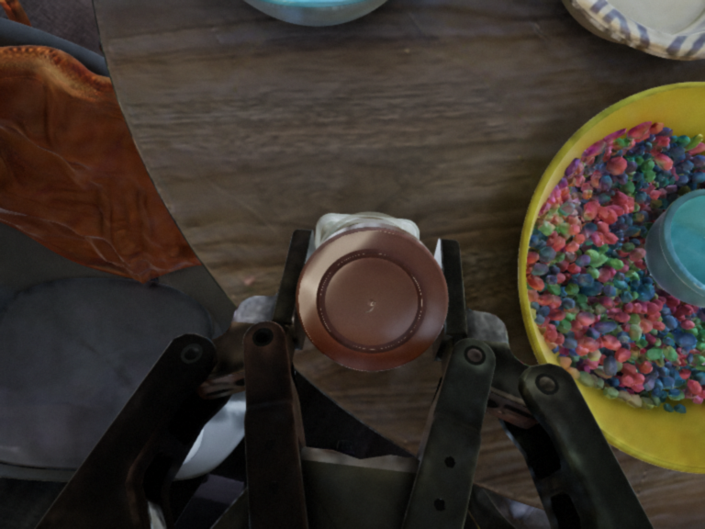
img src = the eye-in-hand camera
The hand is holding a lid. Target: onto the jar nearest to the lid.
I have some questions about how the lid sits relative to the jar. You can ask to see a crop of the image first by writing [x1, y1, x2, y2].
[230, 150, 550, 470]
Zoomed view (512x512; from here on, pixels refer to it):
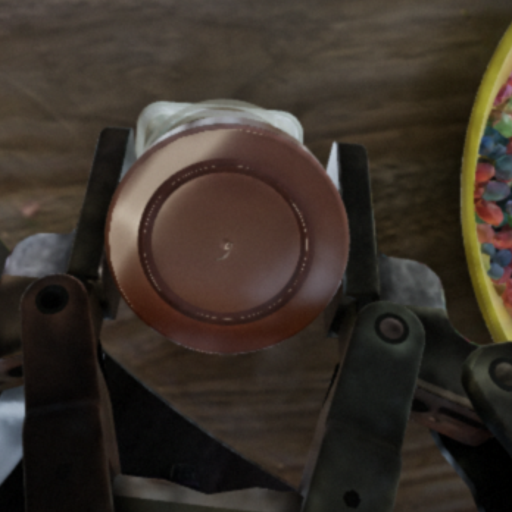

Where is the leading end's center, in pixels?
[226, 225]

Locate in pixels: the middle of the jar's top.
[223, 187]

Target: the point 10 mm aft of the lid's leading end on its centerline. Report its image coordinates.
[225, 240]

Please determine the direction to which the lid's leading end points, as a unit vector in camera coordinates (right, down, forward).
[0.06, -0.22, 0.97]

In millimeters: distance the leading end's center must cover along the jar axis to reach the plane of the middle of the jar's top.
Can't tell exactly when looking along the axis: about 1 to 16 mm. A side view would settle it.

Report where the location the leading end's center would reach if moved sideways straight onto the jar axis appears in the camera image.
[228, 185]

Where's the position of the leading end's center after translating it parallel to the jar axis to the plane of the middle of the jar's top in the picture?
[221, 223]

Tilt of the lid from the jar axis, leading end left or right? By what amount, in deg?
Right, 6.1 degrees

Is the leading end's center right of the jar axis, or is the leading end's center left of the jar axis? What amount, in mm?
0 mm

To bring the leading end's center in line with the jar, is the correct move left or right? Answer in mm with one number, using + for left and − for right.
0

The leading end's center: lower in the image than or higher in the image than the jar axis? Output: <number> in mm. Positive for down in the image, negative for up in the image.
8

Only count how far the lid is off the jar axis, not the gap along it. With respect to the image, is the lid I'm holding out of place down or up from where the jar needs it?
down

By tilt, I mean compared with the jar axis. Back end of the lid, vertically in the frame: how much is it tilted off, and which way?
14.6°, down

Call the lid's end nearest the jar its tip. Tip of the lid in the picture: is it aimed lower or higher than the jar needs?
higher
